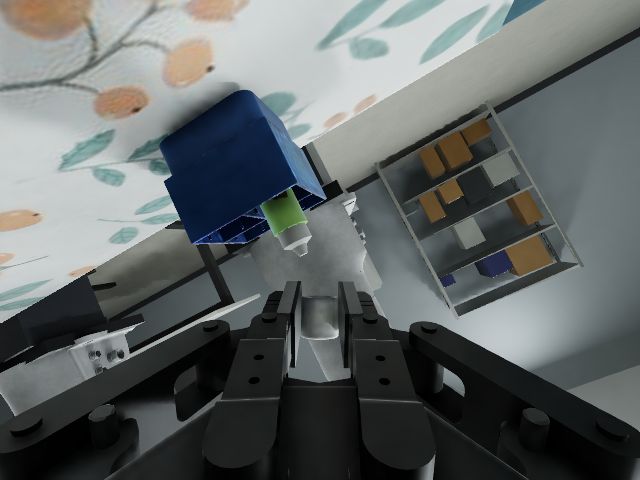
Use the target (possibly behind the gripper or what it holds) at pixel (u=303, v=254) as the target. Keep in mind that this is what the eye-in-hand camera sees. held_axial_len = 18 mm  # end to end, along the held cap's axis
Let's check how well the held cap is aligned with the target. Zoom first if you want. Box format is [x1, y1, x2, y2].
[270, 210, 400, 340]
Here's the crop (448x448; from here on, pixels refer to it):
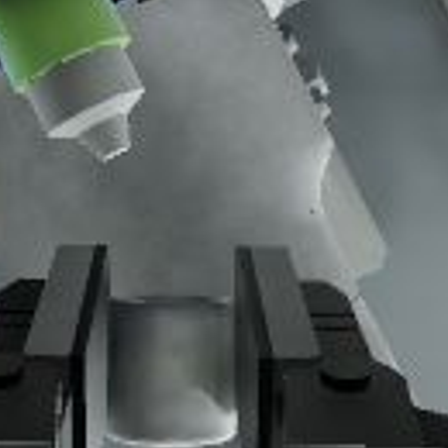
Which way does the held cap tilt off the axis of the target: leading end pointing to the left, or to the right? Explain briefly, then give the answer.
Leading end at (171, 298)
10 mm back along its center line: (170, 373)
If it were straight, that would be at (203, 365)
The difference has a component of 33.3 px to the left
At about 7.39 px/mm, that's 33.3 / 7.39 = 4.5 mm
Its back end leans asin(4.5 / 10) = 27° that way, so its leading end points to the right
Answer: right
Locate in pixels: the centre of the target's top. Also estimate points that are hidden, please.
(115, 153)
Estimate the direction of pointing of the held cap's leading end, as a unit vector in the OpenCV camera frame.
[0.01, -0.99, 0.11]
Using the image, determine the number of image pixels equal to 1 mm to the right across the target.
7.1
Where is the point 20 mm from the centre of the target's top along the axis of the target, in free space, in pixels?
(178, 282)
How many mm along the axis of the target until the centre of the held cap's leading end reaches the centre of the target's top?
21.4 mm
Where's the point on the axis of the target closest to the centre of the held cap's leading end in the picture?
(182, 291)
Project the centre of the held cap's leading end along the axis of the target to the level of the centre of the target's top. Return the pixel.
(103, 158)
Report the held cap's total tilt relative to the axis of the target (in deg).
27 deg
